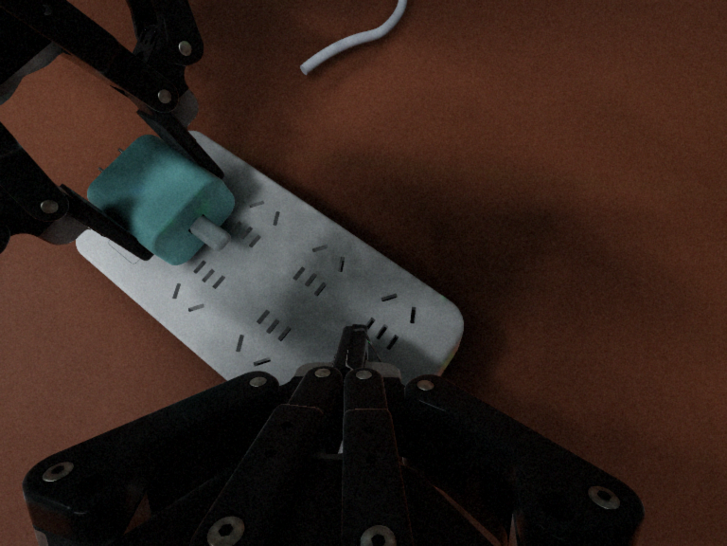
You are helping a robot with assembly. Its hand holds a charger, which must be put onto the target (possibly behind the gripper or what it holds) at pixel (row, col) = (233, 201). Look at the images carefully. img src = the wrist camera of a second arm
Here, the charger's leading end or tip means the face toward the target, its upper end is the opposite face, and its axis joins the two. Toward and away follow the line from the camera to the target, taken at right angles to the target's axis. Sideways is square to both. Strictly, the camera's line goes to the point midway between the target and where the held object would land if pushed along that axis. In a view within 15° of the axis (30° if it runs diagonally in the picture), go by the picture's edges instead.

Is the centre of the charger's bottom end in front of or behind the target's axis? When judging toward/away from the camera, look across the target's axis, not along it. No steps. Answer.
Behind

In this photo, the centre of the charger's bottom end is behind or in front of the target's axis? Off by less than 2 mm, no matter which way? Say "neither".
Behind

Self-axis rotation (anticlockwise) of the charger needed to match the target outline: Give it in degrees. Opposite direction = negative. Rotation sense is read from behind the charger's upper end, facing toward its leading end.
-0.4

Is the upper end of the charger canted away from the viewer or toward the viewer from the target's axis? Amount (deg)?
Toward, 0.4 degrees

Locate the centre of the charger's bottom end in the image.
[180, 214]

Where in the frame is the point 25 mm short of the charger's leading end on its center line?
[151, 187]

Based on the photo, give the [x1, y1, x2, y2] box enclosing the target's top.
[64, 121, 344, 376]

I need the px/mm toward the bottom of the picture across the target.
2.1

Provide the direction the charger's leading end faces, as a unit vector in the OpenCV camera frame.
[0.06, 0.32, 0.95]

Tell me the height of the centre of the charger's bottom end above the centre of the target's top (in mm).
3.1 mm

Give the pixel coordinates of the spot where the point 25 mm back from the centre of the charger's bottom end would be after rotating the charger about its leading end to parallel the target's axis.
[151, 187]
